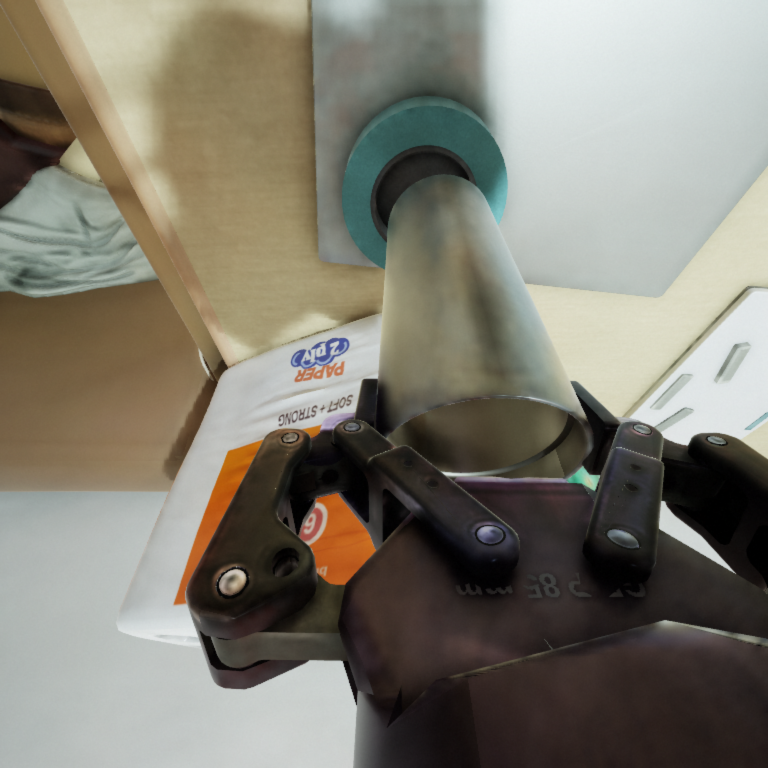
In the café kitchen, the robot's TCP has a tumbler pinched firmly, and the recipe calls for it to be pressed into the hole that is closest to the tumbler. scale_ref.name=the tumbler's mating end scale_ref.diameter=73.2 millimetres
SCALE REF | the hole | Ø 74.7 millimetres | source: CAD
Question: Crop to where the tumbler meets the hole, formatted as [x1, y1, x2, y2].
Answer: [220, 10, 690, 480]
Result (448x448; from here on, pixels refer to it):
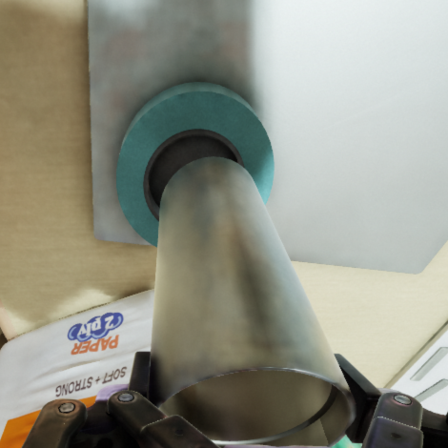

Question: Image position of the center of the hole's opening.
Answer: x=193, y=186

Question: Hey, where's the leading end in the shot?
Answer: x=208, y=208

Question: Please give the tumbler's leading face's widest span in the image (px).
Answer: 100

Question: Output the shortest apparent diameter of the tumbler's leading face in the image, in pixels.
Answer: 90

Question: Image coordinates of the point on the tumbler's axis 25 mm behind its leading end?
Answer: x=210, y=224

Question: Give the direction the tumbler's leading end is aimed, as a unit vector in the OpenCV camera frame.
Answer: [0.02, -0.75, 0.66]

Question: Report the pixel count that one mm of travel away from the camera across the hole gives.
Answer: 1.3

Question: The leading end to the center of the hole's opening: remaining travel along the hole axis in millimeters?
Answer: 29 mm

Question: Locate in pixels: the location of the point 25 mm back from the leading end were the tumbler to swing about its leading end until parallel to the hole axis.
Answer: x=210, y=224

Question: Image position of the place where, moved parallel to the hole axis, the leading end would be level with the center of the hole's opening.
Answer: x=205, y=190

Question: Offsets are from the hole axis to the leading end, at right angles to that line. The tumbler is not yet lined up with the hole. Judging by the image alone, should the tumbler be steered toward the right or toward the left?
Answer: Toward the left

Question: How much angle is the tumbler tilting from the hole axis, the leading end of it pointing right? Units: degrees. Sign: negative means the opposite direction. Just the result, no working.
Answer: 0

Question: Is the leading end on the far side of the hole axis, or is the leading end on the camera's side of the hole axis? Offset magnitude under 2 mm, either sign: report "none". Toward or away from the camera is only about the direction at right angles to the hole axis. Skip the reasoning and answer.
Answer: far side

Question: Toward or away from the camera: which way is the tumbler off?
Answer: Away from the camera
